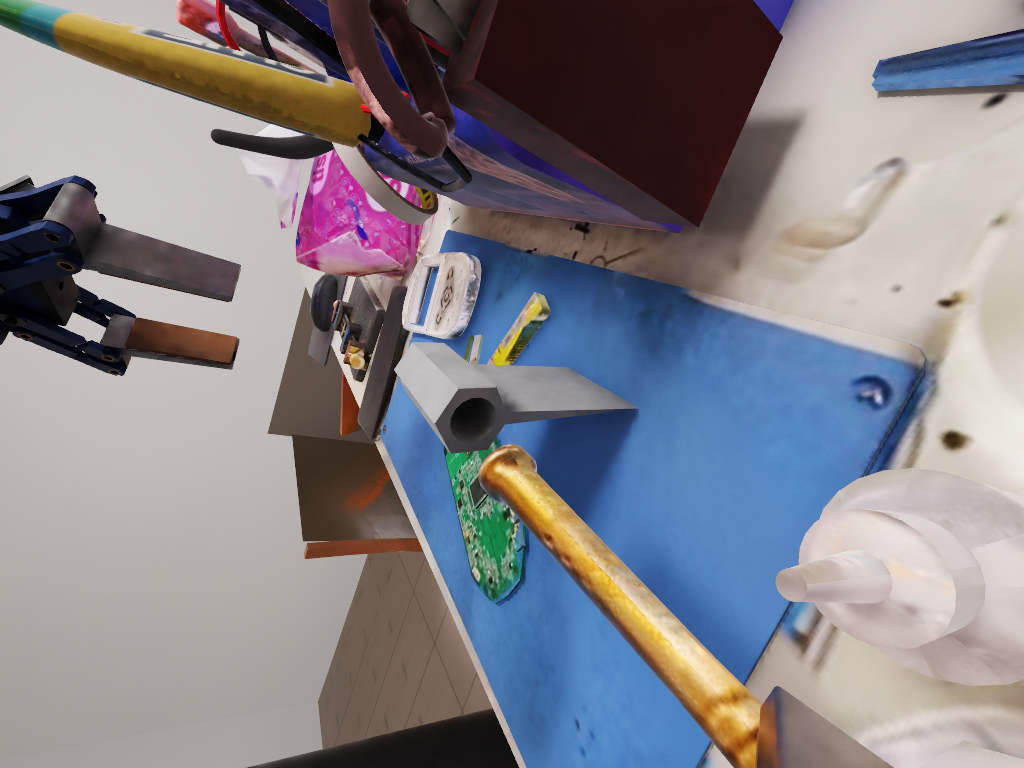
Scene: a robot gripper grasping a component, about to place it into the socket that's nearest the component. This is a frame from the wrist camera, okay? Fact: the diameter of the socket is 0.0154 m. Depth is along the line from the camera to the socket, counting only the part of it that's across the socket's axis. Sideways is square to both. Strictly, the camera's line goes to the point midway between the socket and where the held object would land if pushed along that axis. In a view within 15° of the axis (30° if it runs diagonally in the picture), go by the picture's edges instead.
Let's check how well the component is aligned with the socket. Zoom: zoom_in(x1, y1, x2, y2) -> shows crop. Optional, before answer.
zoom_in(390, 340, 660, 610)
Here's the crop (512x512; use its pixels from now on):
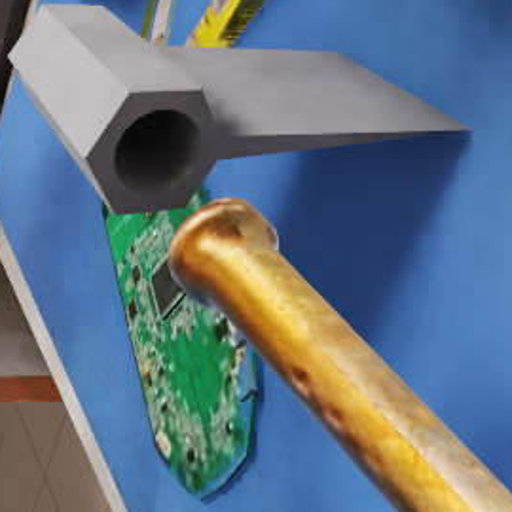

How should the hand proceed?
Tilt the component's back end 7° towards the camera, pivoting on its leading end. Move the component 2.8 mm right. Then slide it straight in.
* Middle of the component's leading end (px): [209, 237]
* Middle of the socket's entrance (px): [158, 153]
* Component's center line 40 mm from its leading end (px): [399, 444]
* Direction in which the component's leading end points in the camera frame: [-0.52, -0.42, 0.74]
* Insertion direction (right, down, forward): [-0.45, -0.35, 0.82]
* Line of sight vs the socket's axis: 35°

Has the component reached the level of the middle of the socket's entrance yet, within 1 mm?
No
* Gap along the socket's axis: 24.1 mm
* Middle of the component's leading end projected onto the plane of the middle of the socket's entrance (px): [146, 165]
